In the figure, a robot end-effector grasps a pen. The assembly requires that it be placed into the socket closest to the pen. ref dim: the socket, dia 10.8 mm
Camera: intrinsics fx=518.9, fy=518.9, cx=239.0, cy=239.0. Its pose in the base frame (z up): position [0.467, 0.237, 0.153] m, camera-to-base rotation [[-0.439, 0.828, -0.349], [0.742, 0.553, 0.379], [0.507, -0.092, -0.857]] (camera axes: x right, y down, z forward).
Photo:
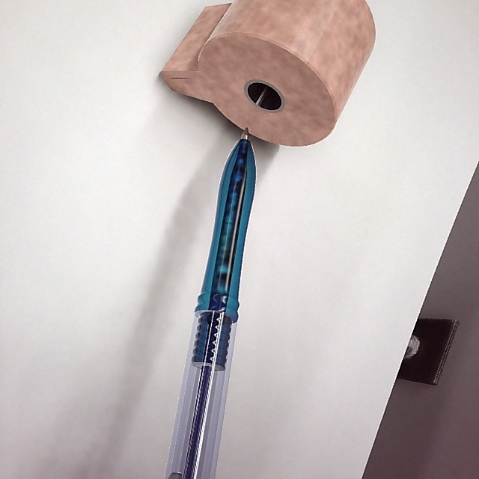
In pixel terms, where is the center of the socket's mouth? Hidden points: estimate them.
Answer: (264, 96)
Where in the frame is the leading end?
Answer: (246, 127)
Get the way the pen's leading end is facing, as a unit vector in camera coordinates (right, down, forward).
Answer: [0.14, -0.89, 0.44]
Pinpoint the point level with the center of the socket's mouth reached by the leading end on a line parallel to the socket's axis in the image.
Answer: (264, 97)
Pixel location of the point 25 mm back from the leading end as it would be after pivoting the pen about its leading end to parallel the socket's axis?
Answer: (205, 198)
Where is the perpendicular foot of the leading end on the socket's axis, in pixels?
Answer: (247, 126)
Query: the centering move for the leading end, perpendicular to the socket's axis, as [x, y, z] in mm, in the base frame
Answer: [0.0, -0.1, 0.3]
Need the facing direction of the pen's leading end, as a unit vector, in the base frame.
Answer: [-0.95, -0.22, -0.23]
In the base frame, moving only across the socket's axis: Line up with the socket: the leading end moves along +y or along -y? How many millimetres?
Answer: -y, 0.1 mm
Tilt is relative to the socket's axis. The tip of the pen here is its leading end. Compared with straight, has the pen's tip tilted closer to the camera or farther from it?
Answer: Farther from the camera.
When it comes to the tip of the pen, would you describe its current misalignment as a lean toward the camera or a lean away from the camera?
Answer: Away
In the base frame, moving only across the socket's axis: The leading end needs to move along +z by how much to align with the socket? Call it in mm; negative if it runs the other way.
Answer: 0.3
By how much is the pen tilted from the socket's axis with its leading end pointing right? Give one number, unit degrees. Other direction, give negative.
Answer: -16.4
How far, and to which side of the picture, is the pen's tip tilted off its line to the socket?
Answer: 16.4° to the left
